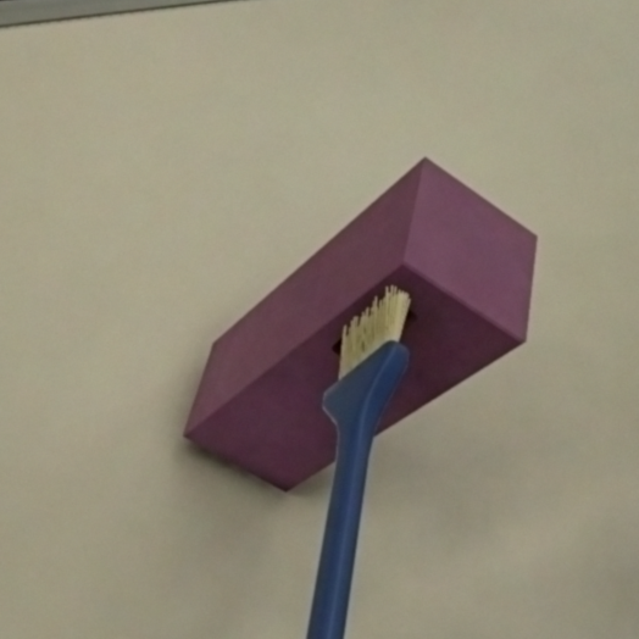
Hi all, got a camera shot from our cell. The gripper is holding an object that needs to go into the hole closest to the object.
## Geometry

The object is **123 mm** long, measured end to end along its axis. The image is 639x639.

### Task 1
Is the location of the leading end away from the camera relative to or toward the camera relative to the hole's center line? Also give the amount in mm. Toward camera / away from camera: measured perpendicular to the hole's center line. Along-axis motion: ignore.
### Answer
15.5 mm toward

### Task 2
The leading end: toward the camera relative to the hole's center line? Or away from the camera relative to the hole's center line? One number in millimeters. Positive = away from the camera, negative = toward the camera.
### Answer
-15.5

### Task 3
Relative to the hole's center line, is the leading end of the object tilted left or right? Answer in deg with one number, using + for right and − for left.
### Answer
-2

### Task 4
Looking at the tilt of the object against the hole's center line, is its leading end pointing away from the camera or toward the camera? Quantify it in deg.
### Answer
7° away
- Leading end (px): (374, 313)
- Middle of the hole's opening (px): (373, 333)
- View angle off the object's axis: 43°
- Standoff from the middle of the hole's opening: 7.7 mm
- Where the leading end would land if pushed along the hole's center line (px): (381, 285)
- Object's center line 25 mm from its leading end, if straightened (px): (353, 412)
